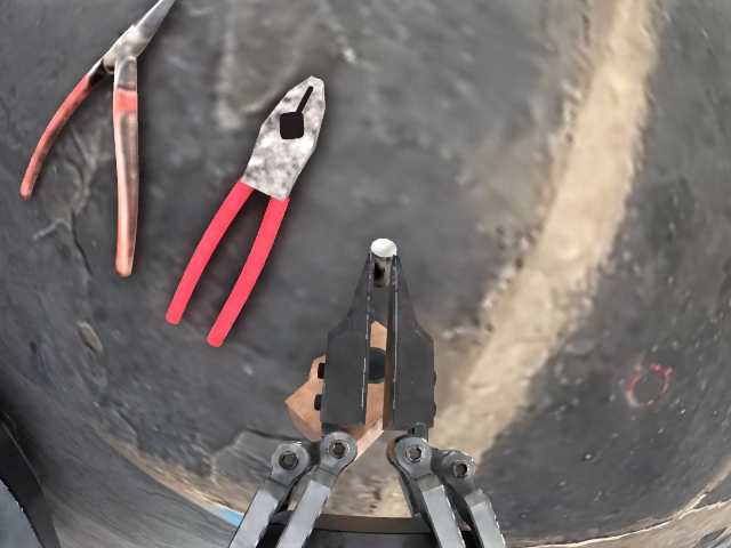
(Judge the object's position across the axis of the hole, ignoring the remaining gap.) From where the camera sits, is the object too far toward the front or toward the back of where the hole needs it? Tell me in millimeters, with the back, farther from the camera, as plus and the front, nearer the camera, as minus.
+20 mm
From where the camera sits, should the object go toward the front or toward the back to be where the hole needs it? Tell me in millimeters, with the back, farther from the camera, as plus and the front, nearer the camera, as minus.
-20 mm
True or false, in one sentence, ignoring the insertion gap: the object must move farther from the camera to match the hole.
False, it must not move farther from the camera.
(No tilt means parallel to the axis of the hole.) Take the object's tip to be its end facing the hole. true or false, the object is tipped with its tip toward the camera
false
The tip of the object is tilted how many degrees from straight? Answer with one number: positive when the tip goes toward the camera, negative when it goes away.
-4°
